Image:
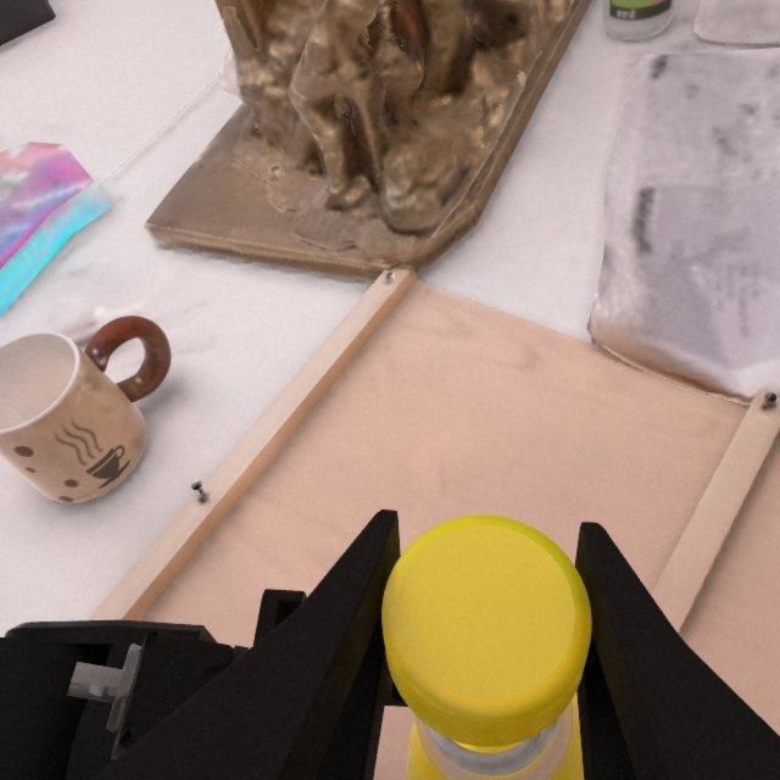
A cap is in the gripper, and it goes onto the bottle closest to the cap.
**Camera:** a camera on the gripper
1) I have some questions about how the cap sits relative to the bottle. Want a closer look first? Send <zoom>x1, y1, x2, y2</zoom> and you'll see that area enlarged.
<zoom>250, 430, 600, 780</zoom>
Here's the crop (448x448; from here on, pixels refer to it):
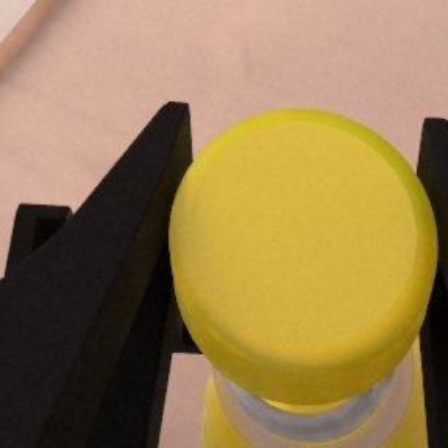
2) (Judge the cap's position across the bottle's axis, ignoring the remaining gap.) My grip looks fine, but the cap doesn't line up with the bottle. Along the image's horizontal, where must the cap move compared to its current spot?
To the left of it.
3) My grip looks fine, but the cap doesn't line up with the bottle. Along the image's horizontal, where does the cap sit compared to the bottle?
To the right of it.
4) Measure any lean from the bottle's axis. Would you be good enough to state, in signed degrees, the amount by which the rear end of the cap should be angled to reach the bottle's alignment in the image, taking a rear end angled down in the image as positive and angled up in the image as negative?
-2°
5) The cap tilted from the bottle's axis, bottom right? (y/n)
No
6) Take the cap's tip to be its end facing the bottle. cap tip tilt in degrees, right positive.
-7
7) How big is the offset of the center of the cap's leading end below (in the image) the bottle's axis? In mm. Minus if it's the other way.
-0.5
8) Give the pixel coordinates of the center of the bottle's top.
(301, 333)
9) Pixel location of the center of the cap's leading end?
(299, 271)
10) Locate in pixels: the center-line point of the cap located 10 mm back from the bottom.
(300, 247)
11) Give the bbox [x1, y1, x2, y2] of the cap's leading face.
[175, 153, 426, 407]
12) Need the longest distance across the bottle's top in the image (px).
178
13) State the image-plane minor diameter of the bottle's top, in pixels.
168
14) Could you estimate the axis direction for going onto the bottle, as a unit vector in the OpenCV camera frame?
[0.20, 0.57, 0.79]
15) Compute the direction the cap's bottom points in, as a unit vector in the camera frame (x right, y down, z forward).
[0.09, 0.56, 0.83]
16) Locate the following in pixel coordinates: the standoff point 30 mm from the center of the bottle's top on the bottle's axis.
(276, 272)
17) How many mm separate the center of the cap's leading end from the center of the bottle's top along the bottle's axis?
Hard to tell from nearly end-on: probably 24 to 40 mm. A look from the side would help.
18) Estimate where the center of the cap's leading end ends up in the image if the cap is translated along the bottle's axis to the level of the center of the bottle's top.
(319, 329)
